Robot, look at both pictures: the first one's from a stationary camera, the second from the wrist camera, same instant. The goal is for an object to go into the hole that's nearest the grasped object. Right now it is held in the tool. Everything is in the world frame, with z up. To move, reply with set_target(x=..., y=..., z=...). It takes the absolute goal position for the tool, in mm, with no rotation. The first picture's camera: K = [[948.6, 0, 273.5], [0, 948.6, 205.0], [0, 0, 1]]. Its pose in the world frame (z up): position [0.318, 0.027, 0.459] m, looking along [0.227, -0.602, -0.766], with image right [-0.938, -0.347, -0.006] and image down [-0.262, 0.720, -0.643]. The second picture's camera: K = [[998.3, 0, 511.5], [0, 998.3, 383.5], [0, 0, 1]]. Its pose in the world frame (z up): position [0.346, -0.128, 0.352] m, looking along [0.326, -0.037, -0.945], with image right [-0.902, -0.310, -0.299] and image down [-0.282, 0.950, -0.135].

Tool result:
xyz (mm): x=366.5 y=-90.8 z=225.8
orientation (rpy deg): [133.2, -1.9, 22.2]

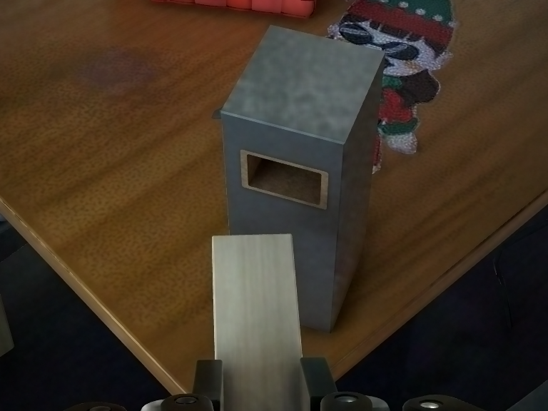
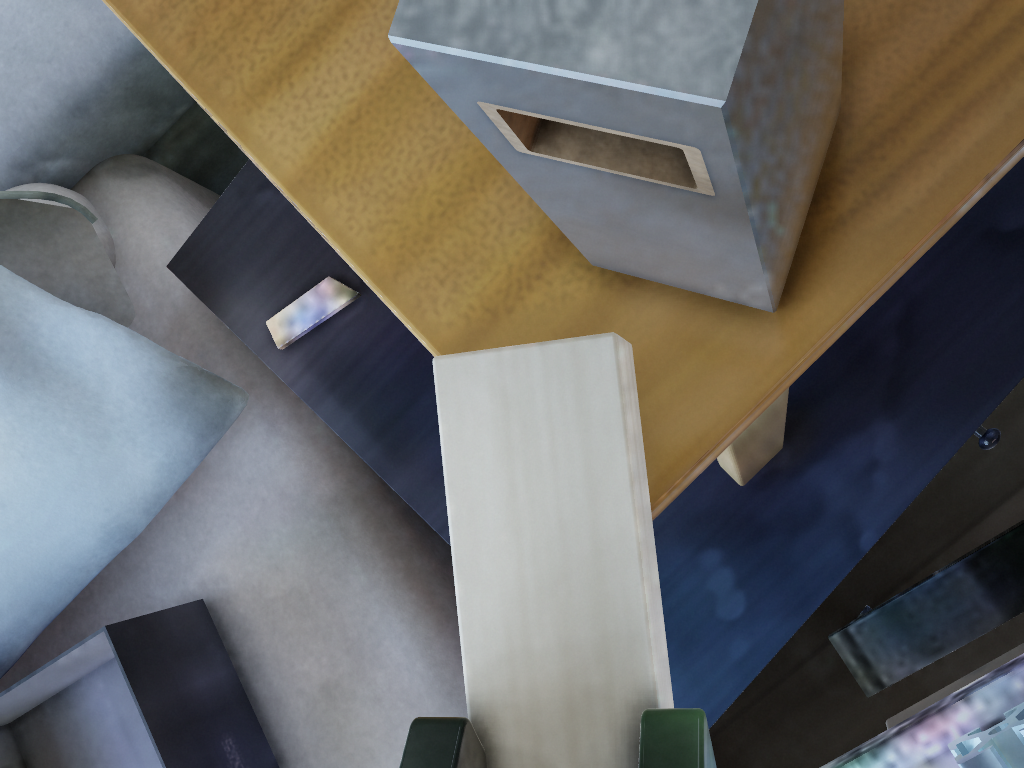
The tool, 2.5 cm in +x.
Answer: set_target(x=391.5, y=-90.8, z=225.8)

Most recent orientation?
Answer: [133.2, -1.9, 22.2]
